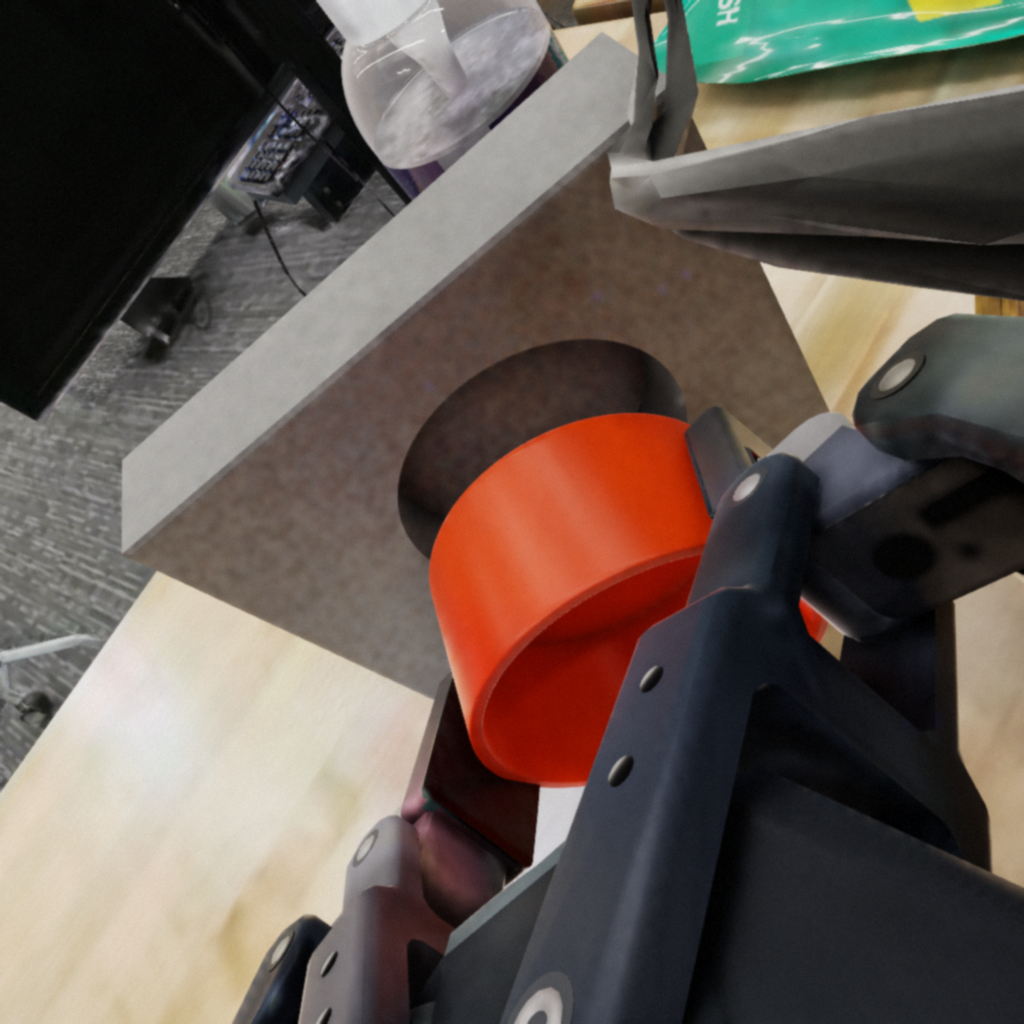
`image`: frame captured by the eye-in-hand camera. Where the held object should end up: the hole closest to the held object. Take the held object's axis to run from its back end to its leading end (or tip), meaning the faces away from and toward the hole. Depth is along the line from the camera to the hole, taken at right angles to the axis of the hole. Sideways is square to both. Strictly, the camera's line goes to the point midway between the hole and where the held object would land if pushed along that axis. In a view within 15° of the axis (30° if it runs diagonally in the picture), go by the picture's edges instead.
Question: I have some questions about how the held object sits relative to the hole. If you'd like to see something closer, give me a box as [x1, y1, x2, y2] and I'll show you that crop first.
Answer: [190, 220, 750, 780]
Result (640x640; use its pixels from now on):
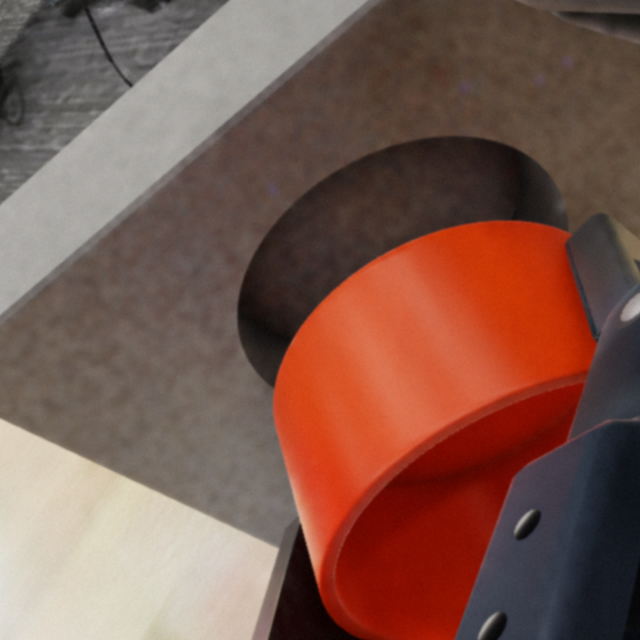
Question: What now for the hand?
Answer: Move the held object 0.9 mm to the near side. Then guide it straight in.
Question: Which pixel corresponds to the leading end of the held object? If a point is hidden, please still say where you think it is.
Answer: (447, 362)
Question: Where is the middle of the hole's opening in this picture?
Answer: (409, 289)
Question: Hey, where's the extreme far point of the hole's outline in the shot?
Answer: (459, 381)
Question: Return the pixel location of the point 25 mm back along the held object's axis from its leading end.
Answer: (509, 480)
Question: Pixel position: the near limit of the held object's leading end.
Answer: (382, 246)
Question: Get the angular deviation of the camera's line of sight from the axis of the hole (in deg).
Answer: 47°
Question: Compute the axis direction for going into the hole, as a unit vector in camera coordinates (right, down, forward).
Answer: [-0.32, -0.67, 0.67]
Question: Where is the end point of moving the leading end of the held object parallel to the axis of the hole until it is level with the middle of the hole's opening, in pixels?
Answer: (409, 293)
